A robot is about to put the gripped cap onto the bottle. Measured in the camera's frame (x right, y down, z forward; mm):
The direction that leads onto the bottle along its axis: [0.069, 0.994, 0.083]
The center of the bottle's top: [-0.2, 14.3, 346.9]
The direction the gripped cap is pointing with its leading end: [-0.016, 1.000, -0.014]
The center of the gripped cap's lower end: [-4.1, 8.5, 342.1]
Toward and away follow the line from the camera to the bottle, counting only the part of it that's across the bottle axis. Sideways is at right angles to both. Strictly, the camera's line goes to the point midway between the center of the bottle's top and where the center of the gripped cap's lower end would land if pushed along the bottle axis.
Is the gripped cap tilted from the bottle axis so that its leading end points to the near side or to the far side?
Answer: near side
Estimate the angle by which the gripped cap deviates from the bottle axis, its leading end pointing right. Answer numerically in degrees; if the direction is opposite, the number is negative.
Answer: -5
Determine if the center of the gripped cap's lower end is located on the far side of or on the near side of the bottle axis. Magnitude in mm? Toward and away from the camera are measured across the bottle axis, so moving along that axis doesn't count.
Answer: near side, 4.3 mm
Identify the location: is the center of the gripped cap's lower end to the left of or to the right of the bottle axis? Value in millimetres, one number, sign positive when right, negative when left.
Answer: -3.5
